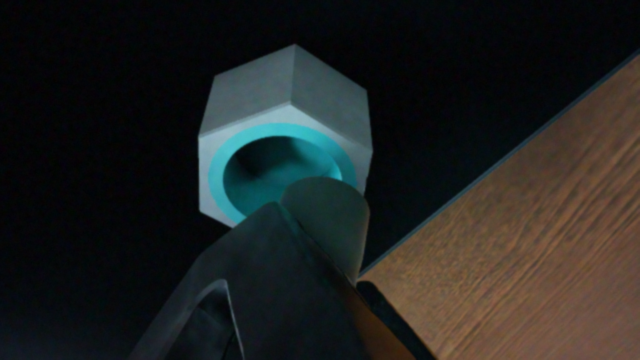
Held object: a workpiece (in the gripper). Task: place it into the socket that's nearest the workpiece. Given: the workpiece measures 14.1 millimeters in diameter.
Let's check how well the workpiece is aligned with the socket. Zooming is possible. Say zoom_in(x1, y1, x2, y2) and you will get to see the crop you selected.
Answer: zoom_in(150, 0, 480, 330)
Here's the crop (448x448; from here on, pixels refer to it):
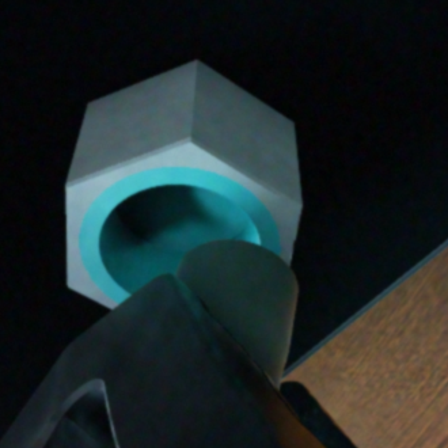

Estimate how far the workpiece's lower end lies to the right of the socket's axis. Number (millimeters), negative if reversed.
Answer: 7

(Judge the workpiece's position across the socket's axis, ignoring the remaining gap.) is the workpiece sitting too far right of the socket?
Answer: yes

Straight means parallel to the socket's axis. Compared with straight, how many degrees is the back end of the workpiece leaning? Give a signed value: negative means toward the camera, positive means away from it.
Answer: +4°

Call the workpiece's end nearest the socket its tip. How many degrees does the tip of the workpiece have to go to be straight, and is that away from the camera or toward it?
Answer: 4°, away from the camera

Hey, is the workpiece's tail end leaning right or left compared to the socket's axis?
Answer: left

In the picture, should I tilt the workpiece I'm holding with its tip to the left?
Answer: Yes
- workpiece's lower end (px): [237, 281]
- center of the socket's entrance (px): [179, 250]
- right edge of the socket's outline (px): [260, 253]
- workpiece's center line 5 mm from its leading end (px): [230, 313]
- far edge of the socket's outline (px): [179, 308]
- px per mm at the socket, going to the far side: 6.5
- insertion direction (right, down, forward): [0.01, -0.64, 0.77]
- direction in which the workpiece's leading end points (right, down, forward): [0.17, -0.67, 0.72]
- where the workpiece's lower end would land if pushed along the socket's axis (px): [237, 253]
